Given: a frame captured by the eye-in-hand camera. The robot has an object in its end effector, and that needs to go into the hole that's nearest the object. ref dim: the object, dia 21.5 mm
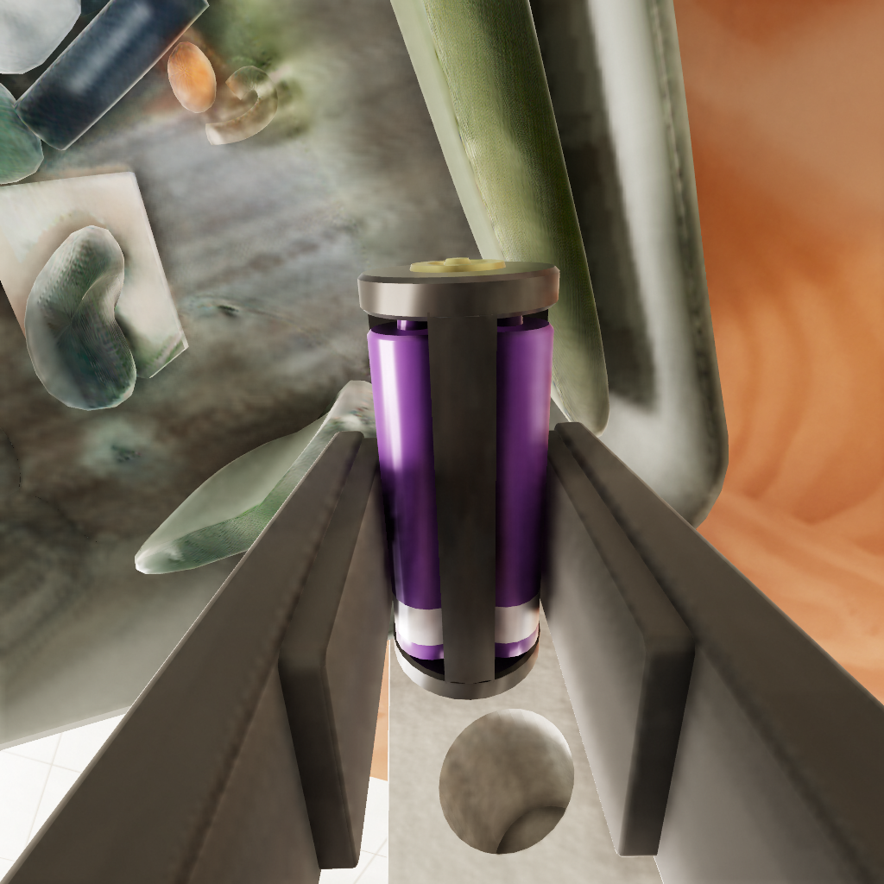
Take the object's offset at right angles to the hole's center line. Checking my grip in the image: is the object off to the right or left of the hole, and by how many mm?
Right, 3.3 mm
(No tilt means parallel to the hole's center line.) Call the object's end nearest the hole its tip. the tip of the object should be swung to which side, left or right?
right
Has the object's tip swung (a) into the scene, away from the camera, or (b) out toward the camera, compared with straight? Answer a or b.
a
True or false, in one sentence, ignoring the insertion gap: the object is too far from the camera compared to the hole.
False, it is not too far from the camera.
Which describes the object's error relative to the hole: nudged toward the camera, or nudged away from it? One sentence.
It's nudged toward the camera.
